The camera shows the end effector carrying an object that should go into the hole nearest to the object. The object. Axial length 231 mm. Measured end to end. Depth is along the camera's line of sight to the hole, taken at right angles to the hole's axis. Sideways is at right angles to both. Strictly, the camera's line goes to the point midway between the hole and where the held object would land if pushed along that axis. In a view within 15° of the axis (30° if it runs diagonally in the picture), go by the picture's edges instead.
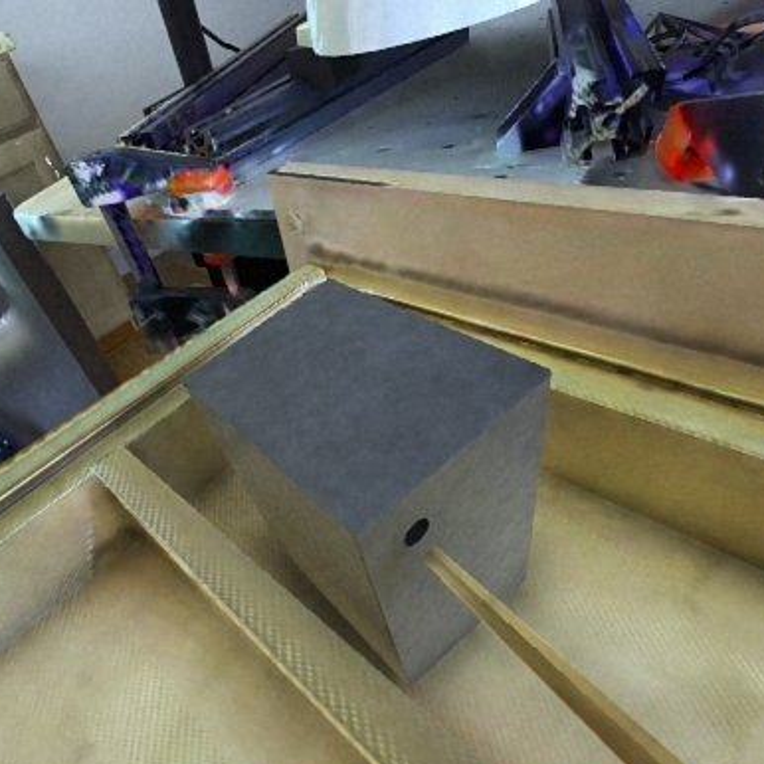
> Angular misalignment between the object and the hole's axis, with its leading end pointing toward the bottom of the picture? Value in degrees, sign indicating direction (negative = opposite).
-4
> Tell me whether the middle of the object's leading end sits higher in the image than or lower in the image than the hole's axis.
Lower
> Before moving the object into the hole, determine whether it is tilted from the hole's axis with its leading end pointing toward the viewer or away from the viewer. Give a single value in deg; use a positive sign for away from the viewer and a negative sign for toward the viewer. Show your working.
Leading end at x=430, y=554
20 mm back along its center line: x=543, y=660
If it were straight, that would be at x=551, y=653
The difference has a component of 0.3 px toward the viewer
At about 1.44 px/mm, that's 0.3 / 1.44 = 0.2 mm
Its rear end leans asin(0.2 / 20) = 1° that way, so its leading end points away from the viewer
Final answer: 1
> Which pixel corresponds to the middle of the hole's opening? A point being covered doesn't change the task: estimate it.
x=416, y=532
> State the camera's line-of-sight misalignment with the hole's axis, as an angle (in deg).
64 degrees
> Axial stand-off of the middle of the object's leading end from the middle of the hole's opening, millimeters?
4.3 mm
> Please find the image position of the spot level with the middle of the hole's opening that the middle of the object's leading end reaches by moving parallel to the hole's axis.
x=409, y=537
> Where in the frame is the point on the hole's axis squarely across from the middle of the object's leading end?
x=437, y=549
